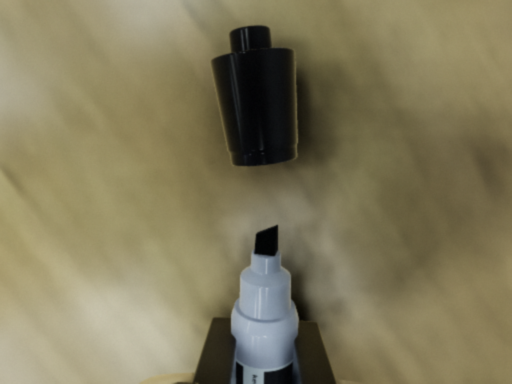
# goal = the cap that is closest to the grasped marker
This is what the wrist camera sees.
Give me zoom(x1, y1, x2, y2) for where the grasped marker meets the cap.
zoom(110, 100, 380, 370)
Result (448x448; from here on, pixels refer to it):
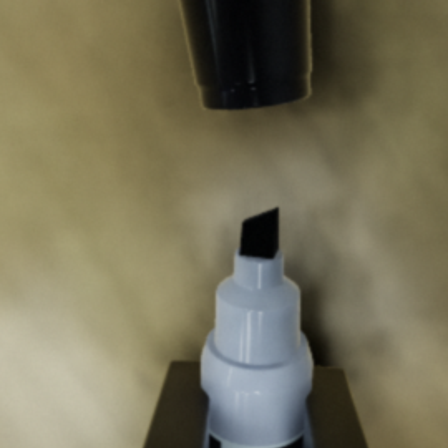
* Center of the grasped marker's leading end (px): [266, 207]
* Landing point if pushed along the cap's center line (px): [254, 103]
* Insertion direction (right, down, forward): [-0.12, -0.97, -0.21]
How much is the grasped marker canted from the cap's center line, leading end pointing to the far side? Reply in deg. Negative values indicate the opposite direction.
-3
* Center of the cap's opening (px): [255, 100]
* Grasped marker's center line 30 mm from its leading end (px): [261, 396]
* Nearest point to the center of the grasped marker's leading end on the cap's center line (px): [267, 201]
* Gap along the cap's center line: 14.5 mm
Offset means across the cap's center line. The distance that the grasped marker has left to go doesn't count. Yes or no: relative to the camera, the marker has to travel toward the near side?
No
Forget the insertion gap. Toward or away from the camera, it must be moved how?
Away from the camera
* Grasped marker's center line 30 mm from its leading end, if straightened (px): [289, 401]
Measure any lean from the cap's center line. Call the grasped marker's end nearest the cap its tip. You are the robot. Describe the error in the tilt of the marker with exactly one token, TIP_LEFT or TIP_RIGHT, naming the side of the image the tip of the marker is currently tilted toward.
TIP_RIGHT
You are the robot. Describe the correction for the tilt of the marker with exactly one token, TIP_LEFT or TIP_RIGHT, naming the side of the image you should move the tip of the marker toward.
TIP_LEFT
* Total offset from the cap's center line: 3.1 mm
